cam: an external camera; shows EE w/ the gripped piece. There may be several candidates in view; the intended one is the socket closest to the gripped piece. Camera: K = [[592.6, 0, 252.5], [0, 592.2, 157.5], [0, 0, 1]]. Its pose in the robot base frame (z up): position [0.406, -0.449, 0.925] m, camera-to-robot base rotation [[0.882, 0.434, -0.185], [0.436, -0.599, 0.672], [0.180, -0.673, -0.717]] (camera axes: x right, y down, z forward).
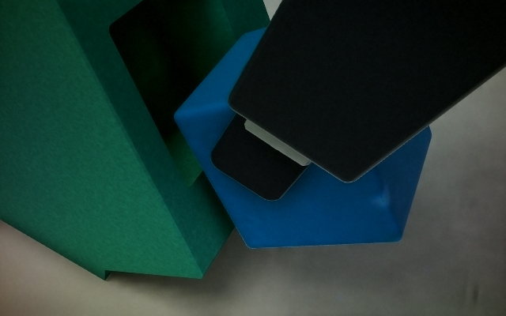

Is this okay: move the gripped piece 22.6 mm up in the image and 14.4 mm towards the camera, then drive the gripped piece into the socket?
No. Tilt the gripped piece's tail end 5° down in the image, pivoting on its leading end. Then make that move, and guide it straight in.

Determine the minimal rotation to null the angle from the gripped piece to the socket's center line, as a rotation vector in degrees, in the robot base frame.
[1, 5, -2]

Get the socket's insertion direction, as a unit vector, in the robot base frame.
[-0.83, -0.03, -0.56]

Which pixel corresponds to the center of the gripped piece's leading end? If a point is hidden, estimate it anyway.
[244, 138]

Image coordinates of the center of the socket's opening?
[195, 68]

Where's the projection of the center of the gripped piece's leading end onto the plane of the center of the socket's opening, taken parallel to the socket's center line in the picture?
[230, 139]
